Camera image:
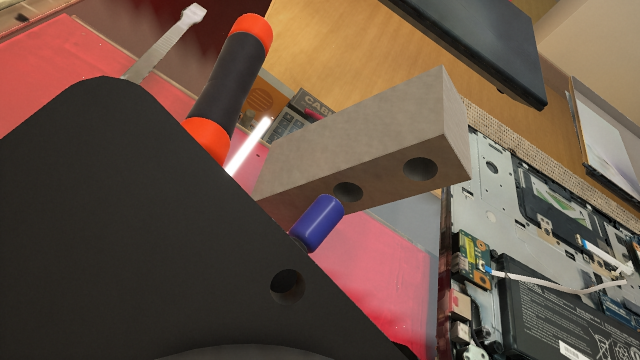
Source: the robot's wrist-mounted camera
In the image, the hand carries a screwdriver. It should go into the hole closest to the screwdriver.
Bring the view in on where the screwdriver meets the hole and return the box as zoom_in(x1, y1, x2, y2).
zoom_in(280, 100, 420, 240)
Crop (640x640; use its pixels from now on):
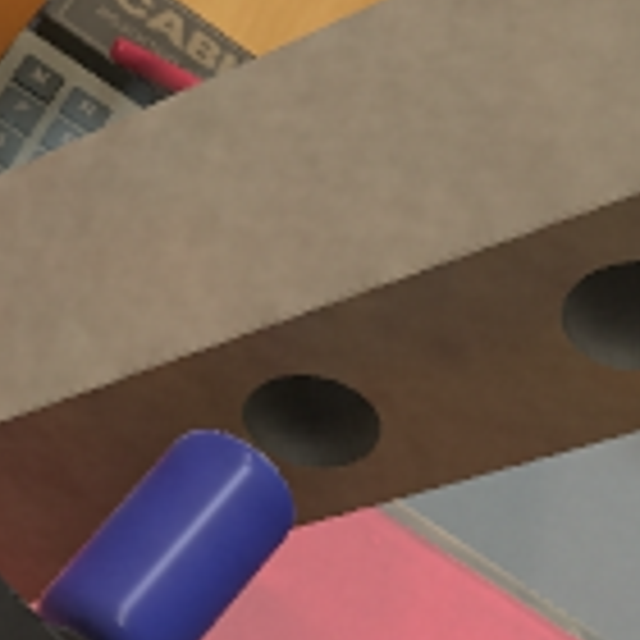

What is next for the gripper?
Tilt the screwdriver's rear end 24° right and 5° towards the camera, pivoting on its leading end. Move the screwdriver 6 mm right and 10 mm away from the camera. Then guide it straight in.

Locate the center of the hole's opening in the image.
(311, 422)

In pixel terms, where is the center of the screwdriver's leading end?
(242, 476)

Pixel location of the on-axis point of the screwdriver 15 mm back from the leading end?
(147, 588)

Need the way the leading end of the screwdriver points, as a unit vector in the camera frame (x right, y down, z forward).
[0.57, -0.63, 0.52]

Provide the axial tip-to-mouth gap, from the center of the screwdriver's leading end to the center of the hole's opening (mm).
16

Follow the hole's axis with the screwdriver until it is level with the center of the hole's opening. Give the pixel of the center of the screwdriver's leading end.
(269, 348)

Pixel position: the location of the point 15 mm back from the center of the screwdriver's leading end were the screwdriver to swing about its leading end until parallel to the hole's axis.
(213, 607)
